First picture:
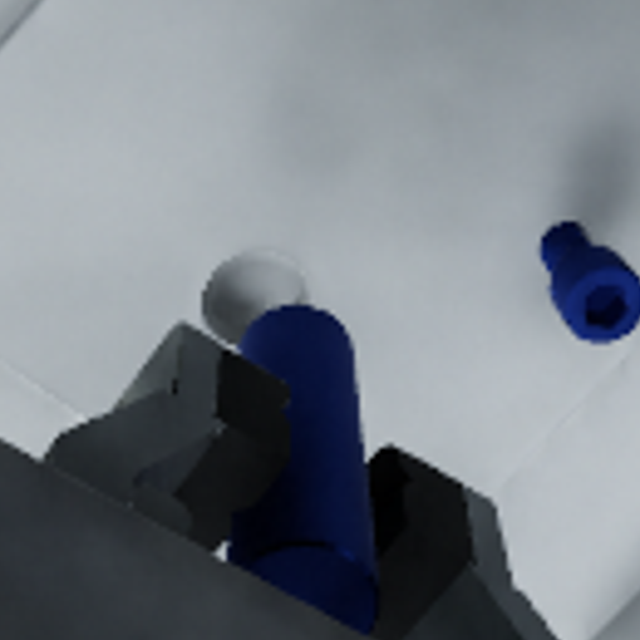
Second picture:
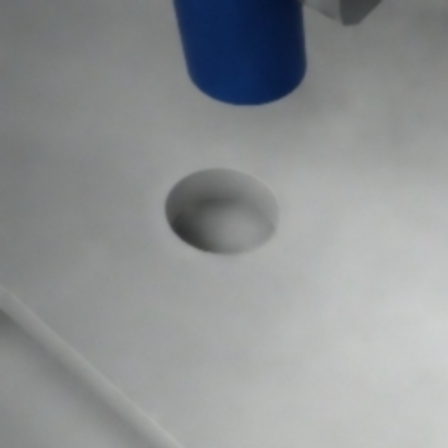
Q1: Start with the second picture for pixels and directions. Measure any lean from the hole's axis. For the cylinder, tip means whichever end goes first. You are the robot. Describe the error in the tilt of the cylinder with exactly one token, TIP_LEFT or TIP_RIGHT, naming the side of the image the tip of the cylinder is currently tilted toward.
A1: TIP_RIGHT
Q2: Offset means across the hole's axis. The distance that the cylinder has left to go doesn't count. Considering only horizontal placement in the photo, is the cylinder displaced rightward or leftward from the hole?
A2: It's displaced rightward.
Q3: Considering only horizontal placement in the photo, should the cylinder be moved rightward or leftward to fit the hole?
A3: It should be moved leftward.
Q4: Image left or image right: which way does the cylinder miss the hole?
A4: Image right
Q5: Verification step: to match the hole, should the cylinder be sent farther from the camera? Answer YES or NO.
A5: NO
